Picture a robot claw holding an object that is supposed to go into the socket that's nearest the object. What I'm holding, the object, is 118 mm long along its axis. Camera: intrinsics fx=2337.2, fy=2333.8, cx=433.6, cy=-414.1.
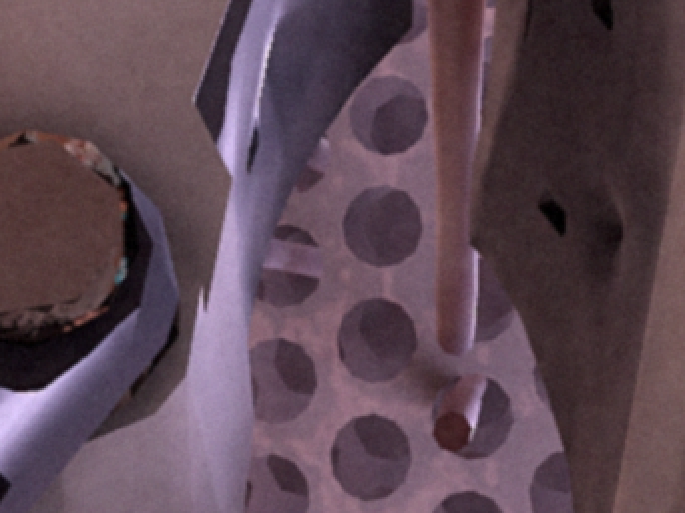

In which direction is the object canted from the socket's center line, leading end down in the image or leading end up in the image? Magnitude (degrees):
down, 18°

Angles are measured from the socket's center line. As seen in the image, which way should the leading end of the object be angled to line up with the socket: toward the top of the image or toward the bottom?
top

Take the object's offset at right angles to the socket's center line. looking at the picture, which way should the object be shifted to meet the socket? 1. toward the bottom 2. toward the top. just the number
2

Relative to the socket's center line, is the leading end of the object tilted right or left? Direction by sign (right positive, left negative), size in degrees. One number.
-1
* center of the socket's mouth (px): [477, 300]
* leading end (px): [455, 337]
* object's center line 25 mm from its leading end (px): [455, 248]
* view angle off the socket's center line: 2°
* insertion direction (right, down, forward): [0.03, 0.26, 0.96]
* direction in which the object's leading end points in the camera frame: [0.01, 0.55, 0.83]
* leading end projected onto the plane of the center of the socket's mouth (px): [460, 326]
